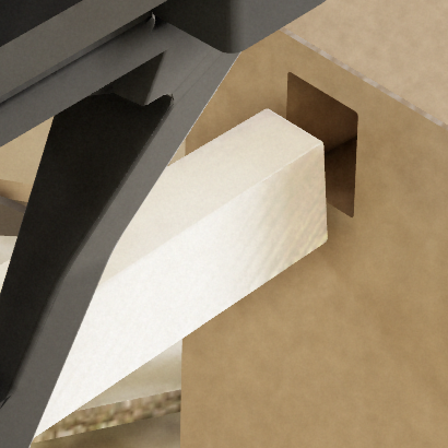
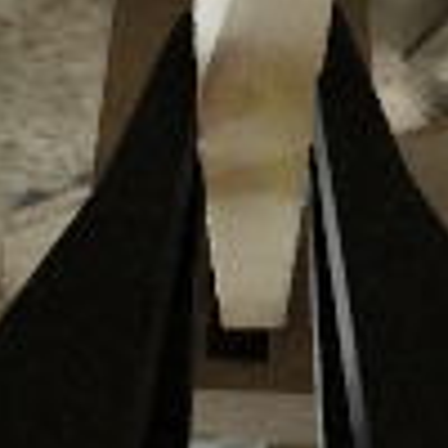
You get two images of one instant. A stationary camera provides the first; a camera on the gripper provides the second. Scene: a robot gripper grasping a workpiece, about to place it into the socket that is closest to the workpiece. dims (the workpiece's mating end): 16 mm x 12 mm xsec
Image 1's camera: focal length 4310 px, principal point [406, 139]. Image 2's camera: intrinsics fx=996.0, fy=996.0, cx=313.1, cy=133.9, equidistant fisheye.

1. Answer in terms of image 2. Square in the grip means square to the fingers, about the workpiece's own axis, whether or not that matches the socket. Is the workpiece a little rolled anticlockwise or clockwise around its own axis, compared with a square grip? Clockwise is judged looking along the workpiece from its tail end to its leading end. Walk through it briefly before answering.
Across its leading end, its midline runs from [221, 289] to [282, 288]
Square in the fingers, that would run from [221, 288] to [282, 289]
So it's rolled about 2° anticlockwise
=> anticlockwise
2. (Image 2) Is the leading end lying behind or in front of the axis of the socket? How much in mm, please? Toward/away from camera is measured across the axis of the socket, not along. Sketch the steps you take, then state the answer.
Image 2: leading end at [252, 289], socket at [239, 316]
Image 1: leading end at [299, 173], socket at [320, 144]
Let g be the gap along the axis, d the offset away from image 2's camera, and s the offset to the right in image 2
s ≈ 2.0 mm
In image 2 it looks 5.2 mm out along the axis: 0.31 g + 0.95 d - 0.02 s = 5.2
In image 1 it looks 4.1 mm out along the axis: 0.81 g + 0.43 d + 0.39 s = 4.1
Solving: g = 1.4 mm, d = 5.1 mm
=> behind, 5.1 mm
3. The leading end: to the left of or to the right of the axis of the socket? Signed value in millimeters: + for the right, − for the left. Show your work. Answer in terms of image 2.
Leading end at [252, 289], socket at [239, 316]
Gap along the axis ≈ 1.5 mm
Pushed straight in, it lands at [251, 291]
Its miss has a component of 10.8 px to the right
Scale that way ≈ 5.47 px/mm
Offset = 10.8 / 5.47 = 2.0 mm
=> 2.0
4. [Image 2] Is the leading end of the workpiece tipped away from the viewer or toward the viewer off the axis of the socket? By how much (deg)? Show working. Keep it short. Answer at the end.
Leading end at [252, 289]
50 mm back along its center line: [257, 153]
If it were straight, that would be at [262, 164]
The difference has a component of 11.1 px away from the viewer
At about 6.46 px/mm, that's 11.1 / 6.46 = 1.7 mm
Its tail end leans asin(1.7 / 50) = 2° that way, so its leading end points toward the viewer
=> toward, 2°
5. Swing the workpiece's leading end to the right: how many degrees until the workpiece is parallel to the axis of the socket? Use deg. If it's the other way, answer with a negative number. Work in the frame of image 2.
-1
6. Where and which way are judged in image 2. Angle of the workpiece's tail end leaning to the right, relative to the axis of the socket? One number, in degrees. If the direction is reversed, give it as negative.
-1
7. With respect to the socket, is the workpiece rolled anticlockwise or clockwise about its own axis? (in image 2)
anticlockwise
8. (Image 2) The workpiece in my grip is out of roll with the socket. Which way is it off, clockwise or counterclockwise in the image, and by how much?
Counterclockwise, by 3°.
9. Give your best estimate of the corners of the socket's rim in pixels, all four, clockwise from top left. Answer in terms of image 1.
[287, 70], [358, 113], [353, 219], [284, 175]
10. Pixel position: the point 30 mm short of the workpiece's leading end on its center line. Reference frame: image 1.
[131, 276]
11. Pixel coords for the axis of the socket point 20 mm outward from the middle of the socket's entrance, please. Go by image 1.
[208, 207]
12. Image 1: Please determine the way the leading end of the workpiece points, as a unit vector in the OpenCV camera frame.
[0.69, -0.43, 0.59]
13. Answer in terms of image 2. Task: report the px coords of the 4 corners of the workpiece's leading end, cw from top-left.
[221, 249], [281, 248], [284, 329], [222, 330]
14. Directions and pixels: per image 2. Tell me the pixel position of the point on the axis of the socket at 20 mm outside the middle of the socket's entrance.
[241, 278]
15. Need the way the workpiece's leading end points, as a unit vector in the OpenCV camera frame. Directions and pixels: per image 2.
[-0.07, 0.51, 0.86]
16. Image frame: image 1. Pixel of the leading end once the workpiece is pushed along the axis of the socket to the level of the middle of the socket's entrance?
[308, 168]
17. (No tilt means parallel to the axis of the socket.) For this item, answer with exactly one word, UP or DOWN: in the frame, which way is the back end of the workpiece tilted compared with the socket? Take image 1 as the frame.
DOWN
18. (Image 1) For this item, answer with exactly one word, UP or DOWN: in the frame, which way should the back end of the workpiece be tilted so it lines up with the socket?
UP
